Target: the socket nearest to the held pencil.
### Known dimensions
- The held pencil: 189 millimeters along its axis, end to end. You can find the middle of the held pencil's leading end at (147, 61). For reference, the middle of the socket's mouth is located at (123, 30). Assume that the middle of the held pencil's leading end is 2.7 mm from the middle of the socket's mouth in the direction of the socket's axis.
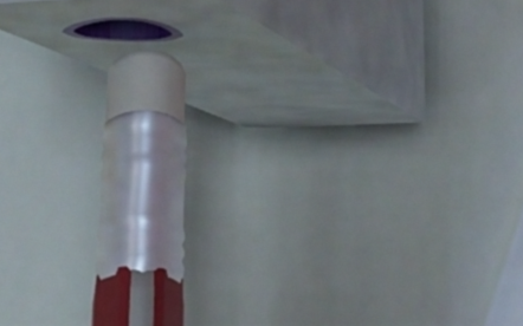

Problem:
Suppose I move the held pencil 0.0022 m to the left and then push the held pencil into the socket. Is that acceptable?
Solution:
No. Tilt the held pencil's back end 12° away from the viewer, pivoting on its leading end. Then make that move, and push it straight in.
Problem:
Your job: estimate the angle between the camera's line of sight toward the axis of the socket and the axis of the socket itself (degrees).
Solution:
78
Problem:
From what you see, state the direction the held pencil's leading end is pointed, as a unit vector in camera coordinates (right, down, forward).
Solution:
[0.02, -0.89, 0.45]
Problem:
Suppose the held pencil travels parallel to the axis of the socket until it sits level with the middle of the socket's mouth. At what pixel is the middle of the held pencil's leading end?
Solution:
(148, 31)
